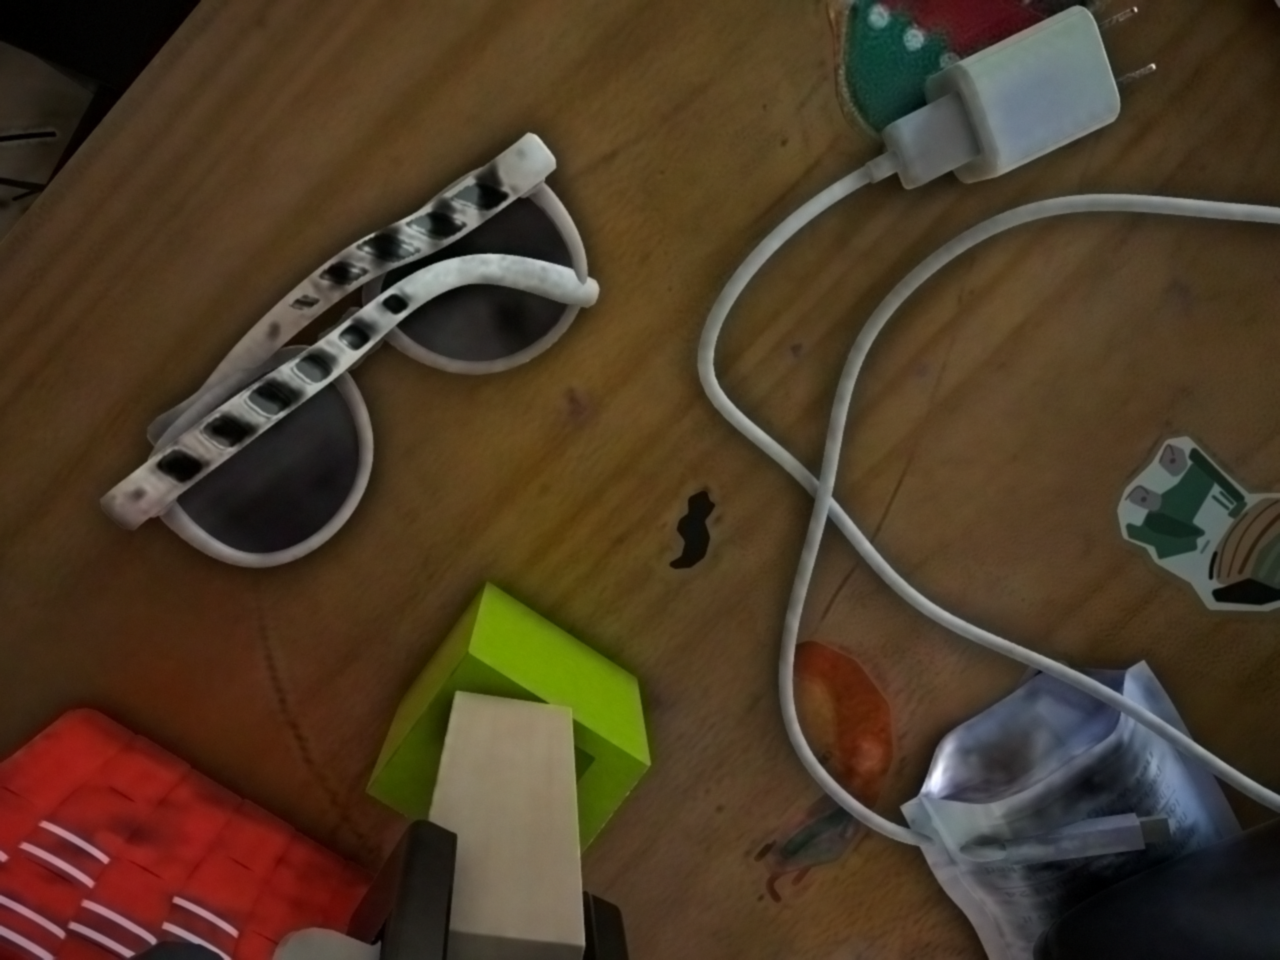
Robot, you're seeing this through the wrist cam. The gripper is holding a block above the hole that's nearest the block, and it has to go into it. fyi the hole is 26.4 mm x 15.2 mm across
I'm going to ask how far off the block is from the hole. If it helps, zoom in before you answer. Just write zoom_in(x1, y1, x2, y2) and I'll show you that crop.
zoom_in(230, 440, 750, 960)
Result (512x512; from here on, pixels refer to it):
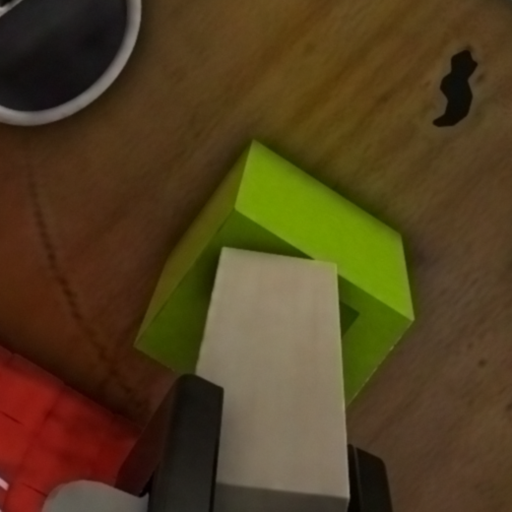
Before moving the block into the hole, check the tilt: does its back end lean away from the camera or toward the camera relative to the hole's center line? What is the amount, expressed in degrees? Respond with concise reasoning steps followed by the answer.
Leading end at [274, 283]
50 mm back along its center line: [262, 423]
If it were straight, that would be at [255, 425]
The difference has a component of 1.7 px toward the camera
At about 5.42 px/mm, that's 1.7 / 5.42 = 0.3 mm
Its back end leans asin(0.3 / 50) = 0° that way
Answer: 0°
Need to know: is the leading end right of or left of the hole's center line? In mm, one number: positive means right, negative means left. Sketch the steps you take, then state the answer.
Leading end at [274, 283], hole at [291, 309]
Gap along the axis ≈ 0.5 mm
Pushed straight in, it lands at [274, 282]
Its miss has a component of 19.4 px left
Scale that way ≈ 4.63 px/mm
Offset = 19.4 / 4.63 = 4.2 mm
Answer: -4.2
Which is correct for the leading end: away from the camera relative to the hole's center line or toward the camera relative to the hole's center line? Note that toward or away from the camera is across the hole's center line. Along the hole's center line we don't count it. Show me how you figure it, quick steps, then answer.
Leading end at [274, 283], hole at [291, 309]
Gap along the axis ≈ 0.5 mm
Pushed straight in, it lands at [274, 282]
Its miss has a component of 25.4 px toward the camera
Scale that way ≈ 4.24 px/mm
Offset = 25.4 / 4.24 = 6.0 mm
Answer: Toward
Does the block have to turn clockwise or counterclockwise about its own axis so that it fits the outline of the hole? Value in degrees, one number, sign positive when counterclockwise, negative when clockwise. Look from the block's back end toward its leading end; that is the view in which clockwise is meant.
-24
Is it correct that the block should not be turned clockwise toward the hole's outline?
No
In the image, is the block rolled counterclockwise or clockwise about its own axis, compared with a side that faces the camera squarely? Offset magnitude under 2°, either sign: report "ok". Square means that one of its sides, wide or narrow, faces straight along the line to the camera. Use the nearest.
Clockwise
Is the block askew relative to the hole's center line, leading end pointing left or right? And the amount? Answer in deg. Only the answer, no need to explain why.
Left, 1°
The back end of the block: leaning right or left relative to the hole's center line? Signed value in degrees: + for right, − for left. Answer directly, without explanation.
1
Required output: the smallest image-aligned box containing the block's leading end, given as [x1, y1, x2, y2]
[211, 245, 336, 319]
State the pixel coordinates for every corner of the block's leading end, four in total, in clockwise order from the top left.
[222, 245], [336, 262], [325, 319], [211, 304]
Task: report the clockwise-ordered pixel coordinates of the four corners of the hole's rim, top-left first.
[260, 250], [360, 313], [320, 365], [220, 304]
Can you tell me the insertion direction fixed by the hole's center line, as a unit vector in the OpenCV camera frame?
[-0.07, -0.22, 0.97]
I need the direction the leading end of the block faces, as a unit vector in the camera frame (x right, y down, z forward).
[-0.09, -0.21, 0.97]
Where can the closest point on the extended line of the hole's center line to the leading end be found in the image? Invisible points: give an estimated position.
[290, 310]
